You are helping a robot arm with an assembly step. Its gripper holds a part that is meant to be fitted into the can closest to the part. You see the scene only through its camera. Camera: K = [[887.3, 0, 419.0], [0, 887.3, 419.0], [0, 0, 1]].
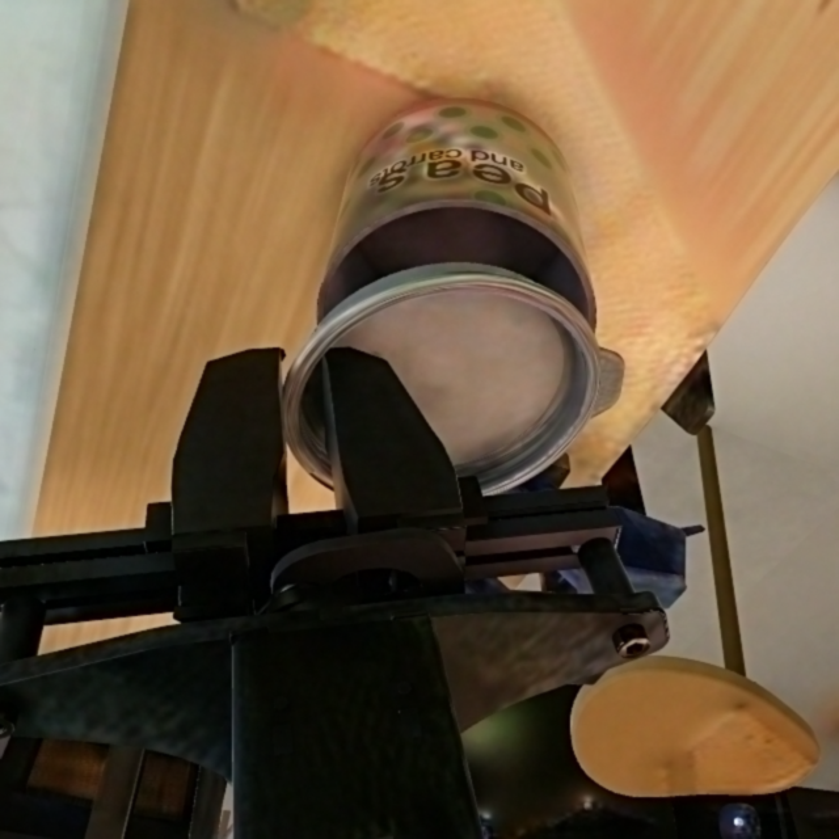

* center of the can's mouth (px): (455, 328)
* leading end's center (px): (437, 377)
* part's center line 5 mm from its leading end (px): (441, 394)
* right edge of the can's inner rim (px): (588, 333)
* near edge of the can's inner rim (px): (461, 206)
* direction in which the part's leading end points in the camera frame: [-0.16, -0.72, 0.68]
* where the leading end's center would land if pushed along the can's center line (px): (440, 320)
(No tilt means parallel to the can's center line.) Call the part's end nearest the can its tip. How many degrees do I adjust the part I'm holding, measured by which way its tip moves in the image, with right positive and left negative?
11.9°
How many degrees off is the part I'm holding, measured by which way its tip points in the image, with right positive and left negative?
-11.9°
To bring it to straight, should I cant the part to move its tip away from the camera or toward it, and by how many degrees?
Tip away from the camera, 5.6°
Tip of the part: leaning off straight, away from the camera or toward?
Toward
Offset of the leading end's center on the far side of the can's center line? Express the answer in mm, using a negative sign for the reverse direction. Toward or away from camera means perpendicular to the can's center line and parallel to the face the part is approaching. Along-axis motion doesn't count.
-1.8
